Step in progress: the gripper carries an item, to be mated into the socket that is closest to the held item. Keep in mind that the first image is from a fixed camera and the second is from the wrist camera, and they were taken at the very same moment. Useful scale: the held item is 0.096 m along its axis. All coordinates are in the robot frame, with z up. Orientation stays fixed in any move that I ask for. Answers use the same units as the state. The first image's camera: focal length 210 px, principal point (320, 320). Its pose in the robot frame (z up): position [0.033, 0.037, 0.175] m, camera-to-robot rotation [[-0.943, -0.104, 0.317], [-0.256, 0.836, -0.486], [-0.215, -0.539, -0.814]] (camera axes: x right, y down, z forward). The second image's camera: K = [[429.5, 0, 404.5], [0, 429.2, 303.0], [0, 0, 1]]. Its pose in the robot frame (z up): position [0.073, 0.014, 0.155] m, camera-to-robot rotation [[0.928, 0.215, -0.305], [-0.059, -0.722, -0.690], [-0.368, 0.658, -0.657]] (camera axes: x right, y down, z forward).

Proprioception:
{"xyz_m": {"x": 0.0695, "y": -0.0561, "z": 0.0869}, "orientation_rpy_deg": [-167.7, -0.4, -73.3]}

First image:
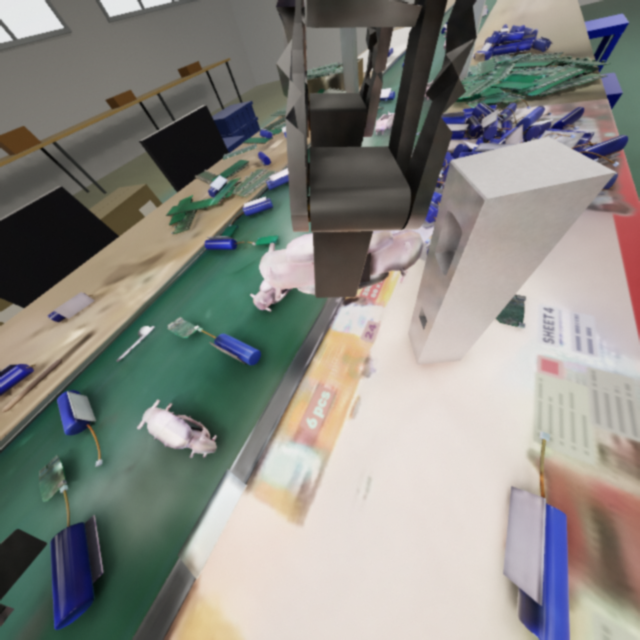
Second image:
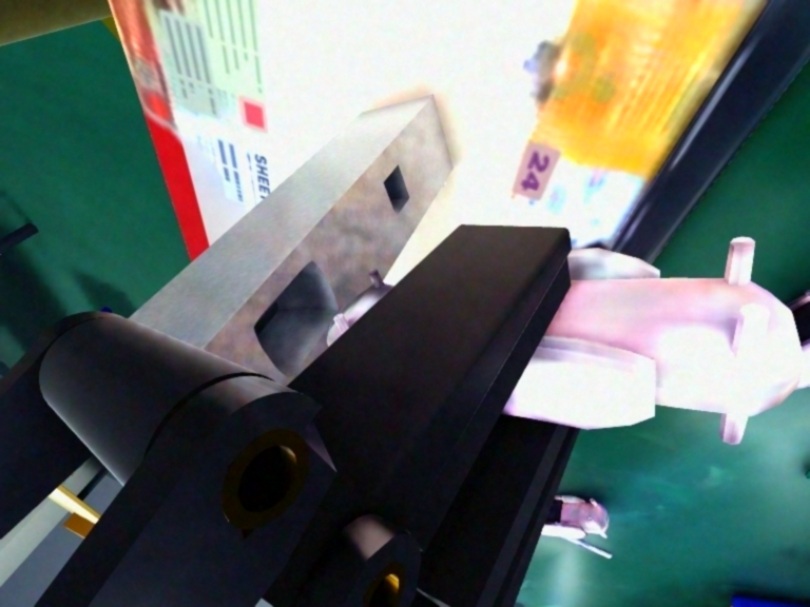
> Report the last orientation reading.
[-167.7, -0.4, -73.3]
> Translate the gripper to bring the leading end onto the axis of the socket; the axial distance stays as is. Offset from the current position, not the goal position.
{"x": -0.0004, "y": 0.0013, "z": 0.0008}
